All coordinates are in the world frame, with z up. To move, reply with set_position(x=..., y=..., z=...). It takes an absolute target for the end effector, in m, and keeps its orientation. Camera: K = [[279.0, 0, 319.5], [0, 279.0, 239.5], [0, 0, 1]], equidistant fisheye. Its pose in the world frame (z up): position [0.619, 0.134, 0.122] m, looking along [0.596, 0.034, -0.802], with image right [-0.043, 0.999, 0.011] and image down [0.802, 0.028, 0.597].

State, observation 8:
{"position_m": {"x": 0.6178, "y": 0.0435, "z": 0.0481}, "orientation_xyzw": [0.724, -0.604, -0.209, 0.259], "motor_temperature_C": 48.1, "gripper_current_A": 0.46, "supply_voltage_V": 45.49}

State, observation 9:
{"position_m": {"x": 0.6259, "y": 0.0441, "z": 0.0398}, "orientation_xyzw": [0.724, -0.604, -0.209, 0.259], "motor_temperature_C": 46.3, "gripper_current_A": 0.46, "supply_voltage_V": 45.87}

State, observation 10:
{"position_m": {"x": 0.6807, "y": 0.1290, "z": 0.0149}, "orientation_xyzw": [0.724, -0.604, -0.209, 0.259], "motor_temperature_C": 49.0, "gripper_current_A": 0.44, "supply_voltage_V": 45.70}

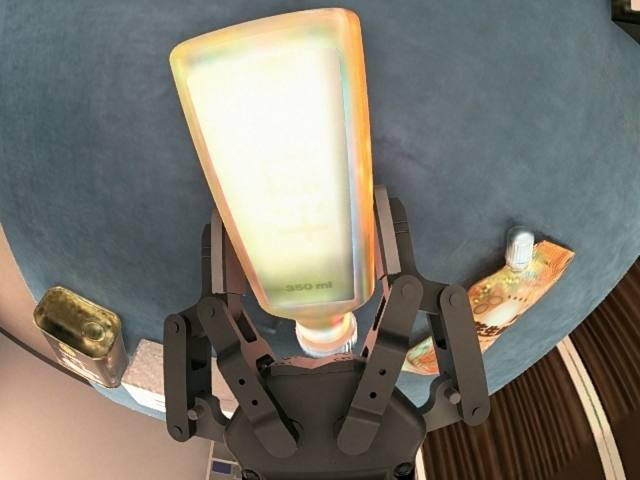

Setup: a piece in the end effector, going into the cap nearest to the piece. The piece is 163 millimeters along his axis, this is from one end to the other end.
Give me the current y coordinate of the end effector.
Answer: 0.1290 m
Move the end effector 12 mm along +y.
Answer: set_position(x=0.6807, y=0.1410, z=0.0149)
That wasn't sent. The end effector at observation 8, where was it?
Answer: {"x": 0.6178, "y": 0.0435, "z": 0.0481}
